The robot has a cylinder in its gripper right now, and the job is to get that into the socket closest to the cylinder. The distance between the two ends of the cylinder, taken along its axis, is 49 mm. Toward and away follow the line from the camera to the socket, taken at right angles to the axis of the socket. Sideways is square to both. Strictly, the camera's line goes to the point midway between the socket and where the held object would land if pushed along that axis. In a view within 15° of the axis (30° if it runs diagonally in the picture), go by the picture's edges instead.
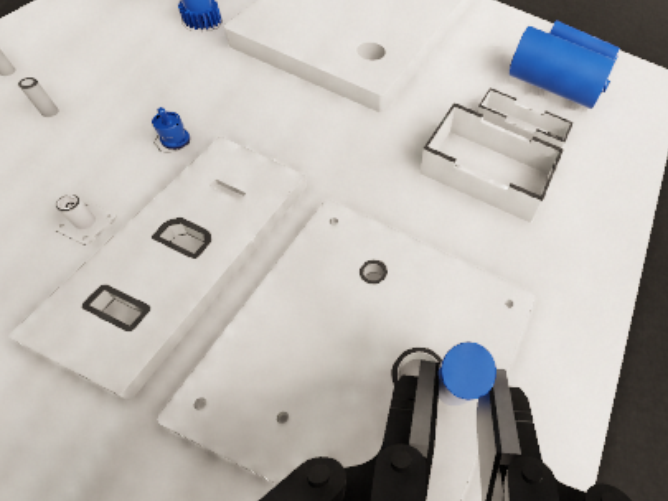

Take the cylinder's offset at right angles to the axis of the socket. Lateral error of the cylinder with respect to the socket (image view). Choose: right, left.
Right
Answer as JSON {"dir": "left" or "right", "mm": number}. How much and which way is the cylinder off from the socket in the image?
{"dir": "right", "mm": 14.1}
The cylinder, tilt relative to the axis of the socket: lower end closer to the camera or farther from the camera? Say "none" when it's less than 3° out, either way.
farther
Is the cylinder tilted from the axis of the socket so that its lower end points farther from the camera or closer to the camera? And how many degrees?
farther, 10°
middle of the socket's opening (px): [419, 373]
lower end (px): [454, 383]
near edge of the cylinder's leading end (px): [445, 404]
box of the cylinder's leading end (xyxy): [433, 361, 475, 406]
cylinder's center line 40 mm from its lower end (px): [465, 373]
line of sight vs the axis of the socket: 16°
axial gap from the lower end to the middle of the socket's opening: 9.8 mm
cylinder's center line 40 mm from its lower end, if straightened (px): [473, 350]
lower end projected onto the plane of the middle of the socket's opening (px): [450, 389]
